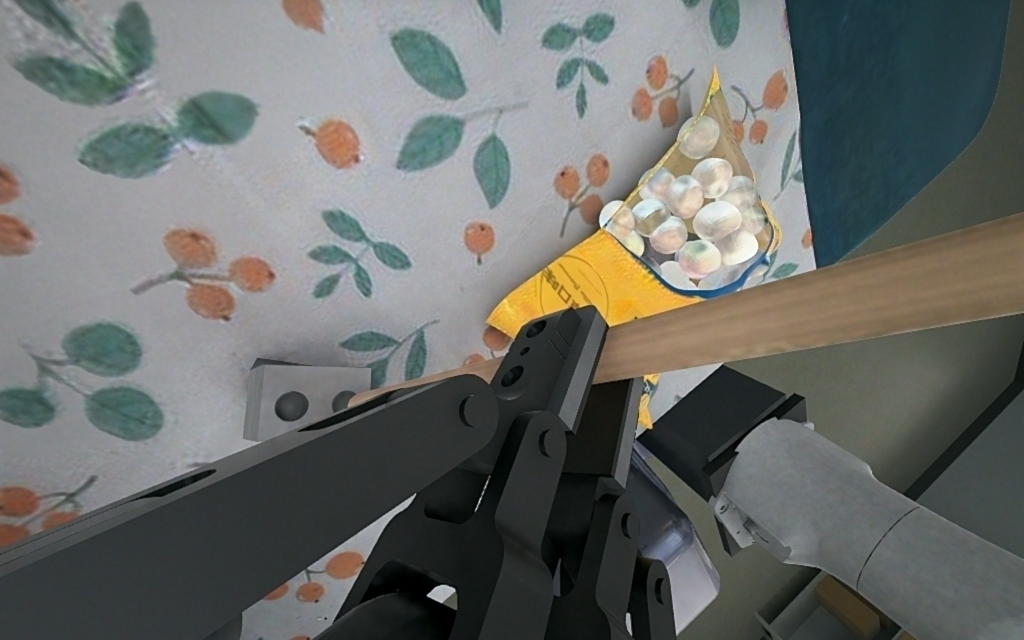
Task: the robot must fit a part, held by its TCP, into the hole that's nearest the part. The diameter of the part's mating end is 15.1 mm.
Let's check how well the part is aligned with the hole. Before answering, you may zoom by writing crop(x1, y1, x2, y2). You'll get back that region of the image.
crop(300, 370, 400, 470)
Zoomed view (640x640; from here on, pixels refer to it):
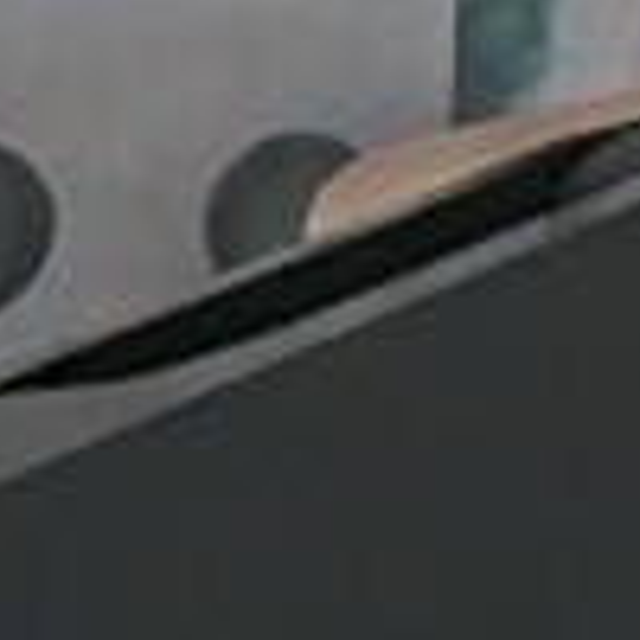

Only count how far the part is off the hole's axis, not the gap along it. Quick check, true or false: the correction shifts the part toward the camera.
True

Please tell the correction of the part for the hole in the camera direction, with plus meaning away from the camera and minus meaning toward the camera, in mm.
-2.0 mm

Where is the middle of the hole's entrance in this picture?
[296, 218]

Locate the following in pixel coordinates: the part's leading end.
[388, 237]

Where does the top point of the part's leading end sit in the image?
[388, 148]

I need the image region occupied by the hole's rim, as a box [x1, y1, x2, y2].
[203, 131, 384, 306]

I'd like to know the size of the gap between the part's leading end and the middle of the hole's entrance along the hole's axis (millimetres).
15.3 mm

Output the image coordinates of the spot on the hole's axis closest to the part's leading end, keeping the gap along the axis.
[366, 213]

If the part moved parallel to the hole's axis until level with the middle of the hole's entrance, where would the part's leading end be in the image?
[318, 240]

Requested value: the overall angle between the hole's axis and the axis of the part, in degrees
5°
